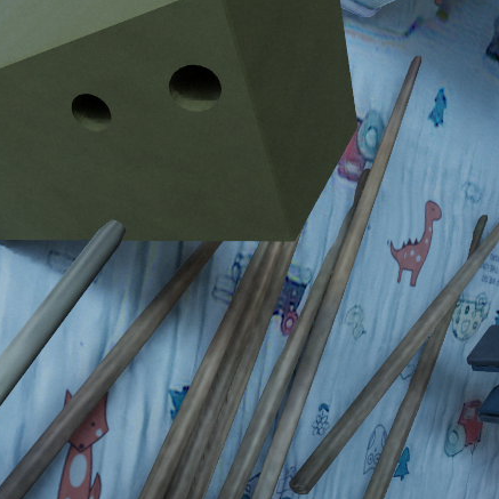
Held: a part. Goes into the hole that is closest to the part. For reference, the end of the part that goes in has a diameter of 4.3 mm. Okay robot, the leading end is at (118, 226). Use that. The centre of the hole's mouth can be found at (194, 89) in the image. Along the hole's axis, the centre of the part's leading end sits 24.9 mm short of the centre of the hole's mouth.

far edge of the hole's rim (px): (183, 108)
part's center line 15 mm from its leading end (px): (51, 312)
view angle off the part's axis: 68°
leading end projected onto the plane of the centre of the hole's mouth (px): (201, 88)
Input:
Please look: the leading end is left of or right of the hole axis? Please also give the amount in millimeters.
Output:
0.8 mm right
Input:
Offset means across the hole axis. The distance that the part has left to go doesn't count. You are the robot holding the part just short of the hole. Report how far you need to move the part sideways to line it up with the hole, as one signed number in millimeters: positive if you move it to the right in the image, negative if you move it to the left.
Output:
-0.8 mm
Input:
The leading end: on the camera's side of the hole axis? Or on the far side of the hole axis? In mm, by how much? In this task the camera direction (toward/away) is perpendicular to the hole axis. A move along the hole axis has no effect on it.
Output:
0.6 mm to the camera's side
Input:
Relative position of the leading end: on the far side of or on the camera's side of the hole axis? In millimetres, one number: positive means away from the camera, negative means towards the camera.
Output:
-0.6
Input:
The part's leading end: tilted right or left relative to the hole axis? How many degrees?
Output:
6° right
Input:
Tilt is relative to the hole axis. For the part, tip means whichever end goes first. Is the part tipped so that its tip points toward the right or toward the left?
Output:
Its tip points toward the right.
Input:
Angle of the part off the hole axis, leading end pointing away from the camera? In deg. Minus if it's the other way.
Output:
-10
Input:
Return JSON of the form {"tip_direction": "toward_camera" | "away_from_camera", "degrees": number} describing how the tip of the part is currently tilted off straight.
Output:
{"tip_direction": "toward_camera", "degrees": 10}
